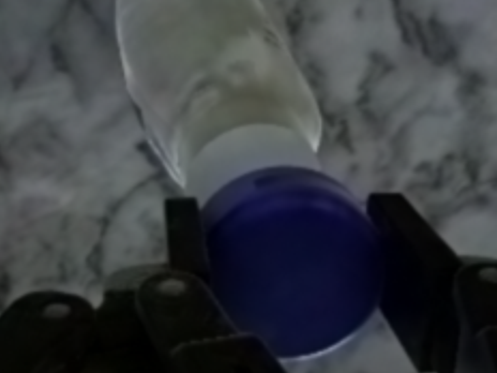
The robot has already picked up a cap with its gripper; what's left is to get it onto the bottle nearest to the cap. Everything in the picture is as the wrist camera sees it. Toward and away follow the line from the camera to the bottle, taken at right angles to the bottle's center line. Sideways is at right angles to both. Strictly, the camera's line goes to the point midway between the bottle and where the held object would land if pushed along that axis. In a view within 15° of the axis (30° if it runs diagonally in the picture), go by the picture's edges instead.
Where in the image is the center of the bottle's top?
[253, 183]
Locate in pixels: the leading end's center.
[277, 246]
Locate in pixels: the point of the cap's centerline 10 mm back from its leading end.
[285, 268]
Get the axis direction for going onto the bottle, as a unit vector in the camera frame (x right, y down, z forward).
[-0.07, -0.51, 0.86]
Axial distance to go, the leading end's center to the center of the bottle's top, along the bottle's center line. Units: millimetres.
34.6 mm
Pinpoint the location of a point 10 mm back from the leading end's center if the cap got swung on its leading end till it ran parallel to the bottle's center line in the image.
[288, 274]
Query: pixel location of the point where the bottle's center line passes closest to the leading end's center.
[283, 264]
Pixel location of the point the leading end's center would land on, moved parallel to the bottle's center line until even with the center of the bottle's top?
[248, 167]
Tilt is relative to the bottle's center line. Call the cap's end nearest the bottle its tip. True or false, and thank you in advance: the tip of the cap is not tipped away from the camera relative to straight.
False
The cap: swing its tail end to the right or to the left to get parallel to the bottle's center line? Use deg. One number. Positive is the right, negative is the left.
0
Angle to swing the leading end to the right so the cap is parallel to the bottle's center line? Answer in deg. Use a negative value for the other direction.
0
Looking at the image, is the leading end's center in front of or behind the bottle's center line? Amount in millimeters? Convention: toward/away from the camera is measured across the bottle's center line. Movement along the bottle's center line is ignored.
5.6 mm in front
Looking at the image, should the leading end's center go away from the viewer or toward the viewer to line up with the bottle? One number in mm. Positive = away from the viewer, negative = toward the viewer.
5.6
